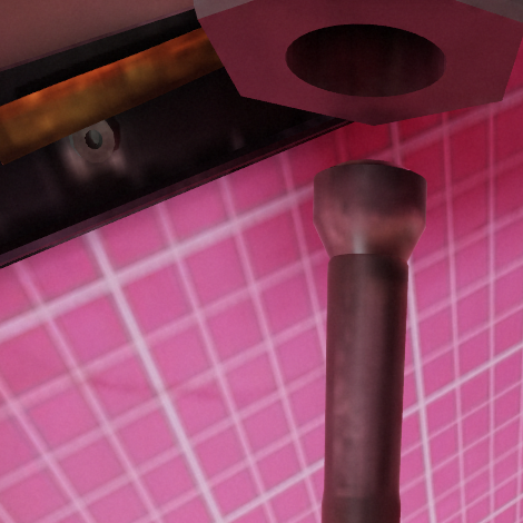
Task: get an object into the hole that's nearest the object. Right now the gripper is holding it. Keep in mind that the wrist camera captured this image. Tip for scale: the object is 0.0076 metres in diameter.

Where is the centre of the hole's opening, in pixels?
(366, 64)
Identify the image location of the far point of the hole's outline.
(365, 96)
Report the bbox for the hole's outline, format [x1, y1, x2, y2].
[285, 23, 447, 97]
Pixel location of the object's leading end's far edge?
(370, 188)
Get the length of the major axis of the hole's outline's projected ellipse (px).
162
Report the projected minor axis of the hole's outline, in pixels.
72
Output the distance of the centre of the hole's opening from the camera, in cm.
4.6 cm
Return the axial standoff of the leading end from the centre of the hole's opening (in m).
0.0027
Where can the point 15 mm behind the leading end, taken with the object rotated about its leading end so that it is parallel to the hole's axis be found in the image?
(364, 402)
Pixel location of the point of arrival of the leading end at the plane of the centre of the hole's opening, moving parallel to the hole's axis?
(372, 127)
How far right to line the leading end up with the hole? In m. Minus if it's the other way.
-0.0004
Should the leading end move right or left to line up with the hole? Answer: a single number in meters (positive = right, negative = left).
-0.0004
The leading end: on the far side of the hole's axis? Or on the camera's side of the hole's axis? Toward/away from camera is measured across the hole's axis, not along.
Far side
